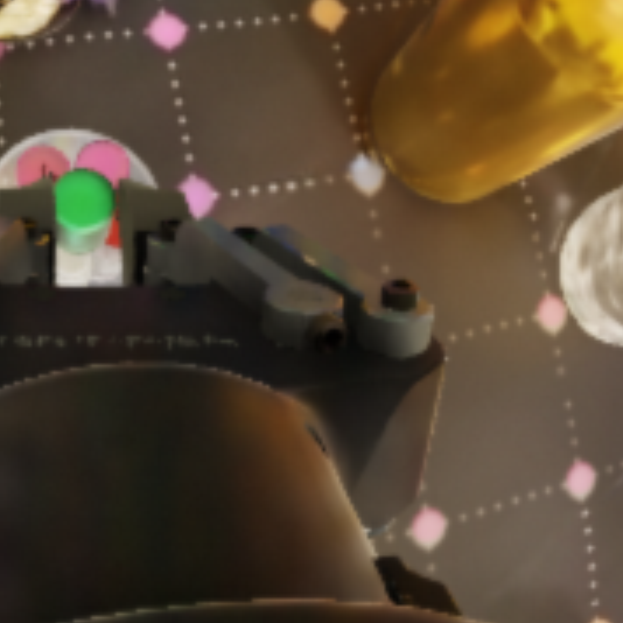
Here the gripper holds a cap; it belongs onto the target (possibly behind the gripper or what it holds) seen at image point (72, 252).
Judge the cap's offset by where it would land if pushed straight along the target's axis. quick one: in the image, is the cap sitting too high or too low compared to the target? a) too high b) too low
a

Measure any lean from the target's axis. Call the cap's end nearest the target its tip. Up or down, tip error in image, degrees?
Down 4°

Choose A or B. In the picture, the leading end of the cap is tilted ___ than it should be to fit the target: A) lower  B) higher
A

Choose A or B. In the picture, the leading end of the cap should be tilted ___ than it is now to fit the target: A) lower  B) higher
B
